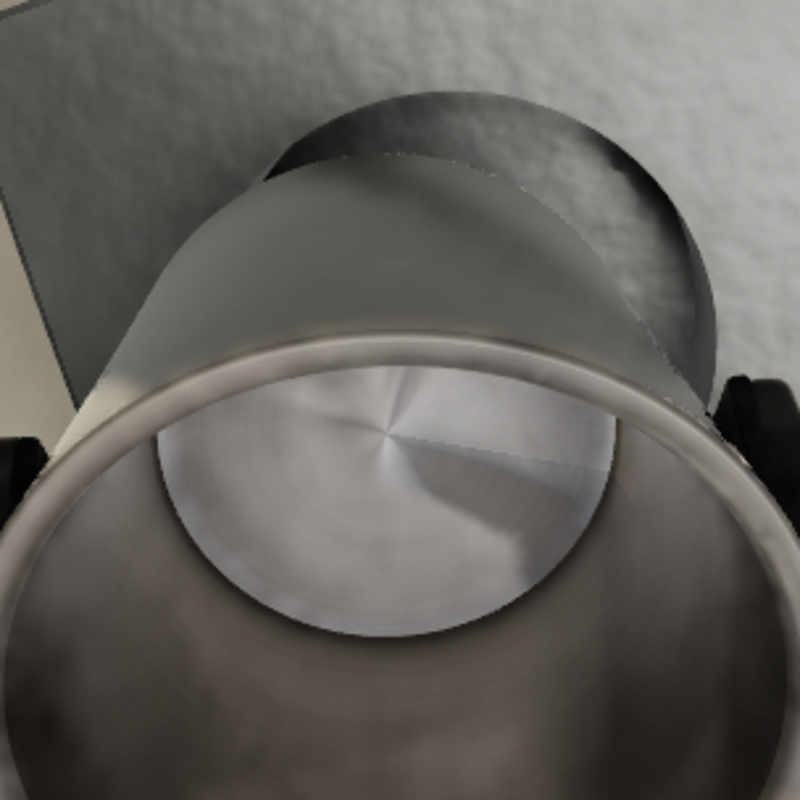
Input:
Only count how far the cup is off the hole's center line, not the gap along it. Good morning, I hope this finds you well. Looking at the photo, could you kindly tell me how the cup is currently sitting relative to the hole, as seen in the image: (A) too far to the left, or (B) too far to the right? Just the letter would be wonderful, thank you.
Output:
A
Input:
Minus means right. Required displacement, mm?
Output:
-7.3 mm
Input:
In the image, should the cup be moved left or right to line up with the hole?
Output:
Right
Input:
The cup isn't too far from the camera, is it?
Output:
Yes, it is.
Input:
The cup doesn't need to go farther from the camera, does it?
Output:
No, it doesn't.
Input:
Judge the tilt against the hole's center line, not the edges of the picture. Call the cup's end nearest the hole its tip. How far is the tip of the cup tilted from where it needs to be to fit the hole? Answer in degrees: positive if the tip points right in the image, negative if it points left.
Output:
-5.9°
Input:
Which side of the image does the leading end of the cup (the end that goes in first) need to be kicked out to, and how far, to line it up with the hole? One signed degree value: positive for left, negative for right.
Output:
-5.9°
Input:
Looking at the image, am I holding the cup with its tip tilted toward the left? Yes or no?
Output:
Yes
